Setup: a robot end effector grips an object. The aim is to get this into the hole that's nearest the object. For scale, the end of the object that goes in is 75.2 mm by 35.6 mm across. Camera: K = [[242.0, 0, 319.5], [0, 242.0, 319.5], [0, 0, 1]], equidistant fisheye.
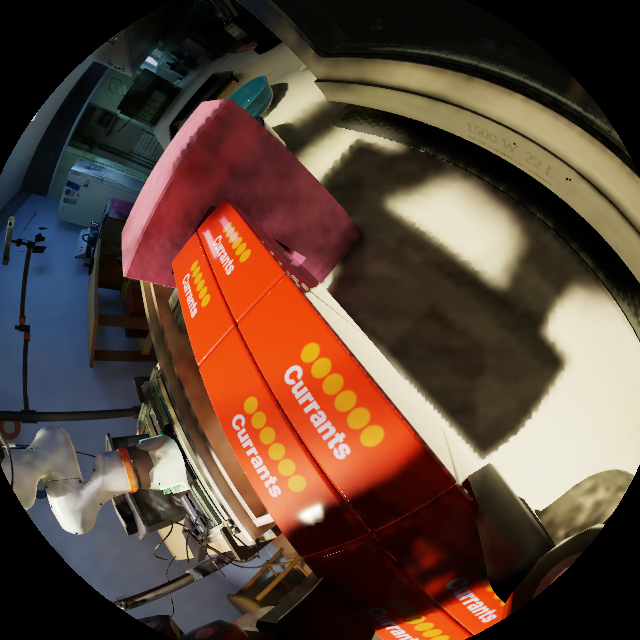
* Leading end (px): (253, 268)
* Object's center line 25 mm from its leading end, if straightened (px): (278, 300)
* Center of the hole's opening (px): (248, 262)
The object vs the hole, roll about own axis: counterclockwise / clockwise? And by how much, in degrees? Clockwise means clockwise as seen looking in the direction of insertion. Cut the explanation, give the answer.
8.9° clockwise
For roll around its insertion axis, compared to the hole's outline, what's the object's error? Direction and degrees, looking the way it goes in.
Clockwise 8.9°
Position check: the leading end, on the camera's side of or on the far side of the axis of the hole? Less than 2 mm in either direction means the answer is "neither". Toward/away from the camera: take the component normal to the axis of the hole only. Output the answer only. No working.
Camera's side
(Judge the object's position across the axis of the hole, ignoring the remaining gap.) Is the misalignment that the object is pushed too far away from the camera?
No
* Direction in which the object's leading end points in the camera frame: [-0.54, -0.68, 0.49]
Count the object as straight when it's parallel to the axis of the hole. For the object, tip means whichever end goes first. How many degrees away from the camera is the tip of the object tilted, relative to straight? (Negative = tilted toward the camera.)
4.1°
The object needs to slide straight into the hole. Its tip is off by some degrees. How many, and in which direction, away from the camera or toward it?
4.1 degrees, away from the camera.
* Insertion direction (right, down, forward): [-0.61, -0.67, 0.43]
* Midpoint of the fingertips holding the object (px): (427, 538)
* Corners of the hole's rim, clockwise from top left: (210, 204), (306, 257), (273, 300), (171, 273)
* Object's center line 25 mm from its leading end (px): (274, 300)
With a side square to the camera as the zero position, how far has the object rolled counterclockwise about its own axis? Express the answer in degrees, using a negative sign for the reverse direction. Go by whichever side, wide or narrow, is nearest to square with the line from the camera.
+16.8
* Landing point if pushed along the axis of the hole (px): (244, 257)
